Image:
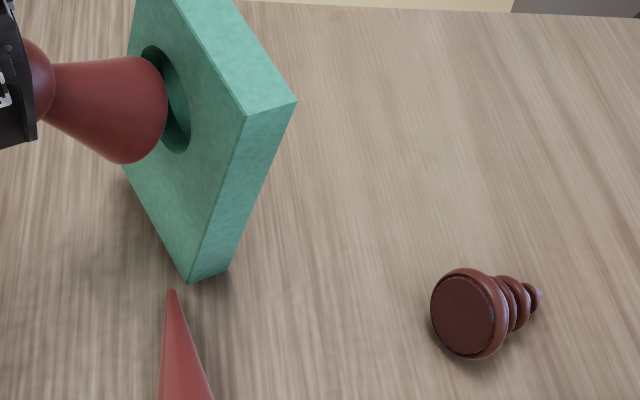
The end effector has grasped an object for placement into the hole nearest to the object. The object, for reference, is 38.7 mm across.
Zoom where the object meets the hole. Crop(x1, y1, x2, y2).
crop(10, 0, 240, 230)
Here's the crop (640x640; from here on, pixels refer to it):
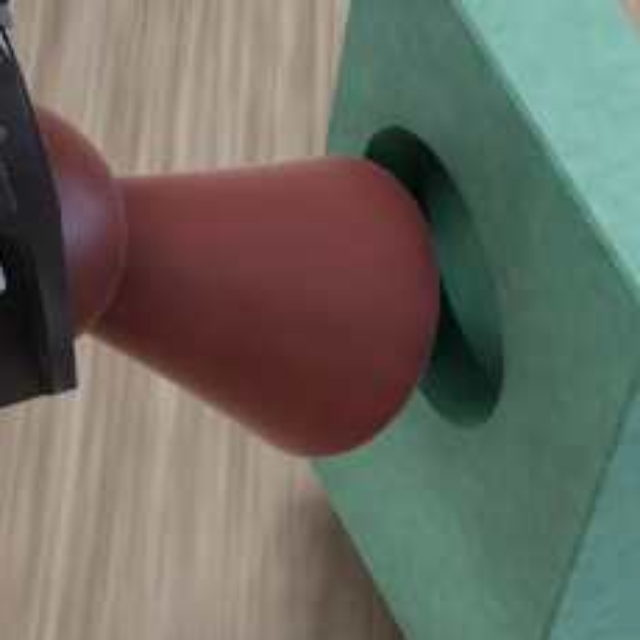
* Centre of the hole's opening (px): (428, 279)
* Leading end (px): (336, 309)
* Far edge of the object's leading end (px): (233, 315)
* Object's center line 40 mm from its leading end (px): (82, 263)
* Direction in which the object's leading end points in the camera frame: [0.57, 0.06, 0.82]
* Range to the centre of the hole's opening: 34.5 cm
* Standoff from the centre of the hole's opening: 12.2 mm
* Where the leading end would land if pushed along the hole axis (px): (423, 285)
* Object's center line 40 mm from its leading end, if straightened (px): (31, 394)
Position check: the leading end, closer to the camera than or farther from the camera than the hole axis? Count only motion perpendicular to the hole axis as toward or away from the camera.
Farther
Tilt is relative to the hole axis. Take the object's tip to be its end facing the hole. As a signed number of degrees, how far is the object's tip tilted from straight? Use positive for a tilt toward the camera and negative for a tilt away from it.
-26°
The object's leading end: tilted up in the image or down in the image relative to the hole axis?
Down
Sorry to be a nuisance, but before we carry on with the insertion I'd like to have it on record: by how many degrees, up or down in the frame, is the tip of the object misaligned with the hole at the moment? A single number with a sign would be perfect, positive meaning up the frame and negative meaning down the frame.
-19°
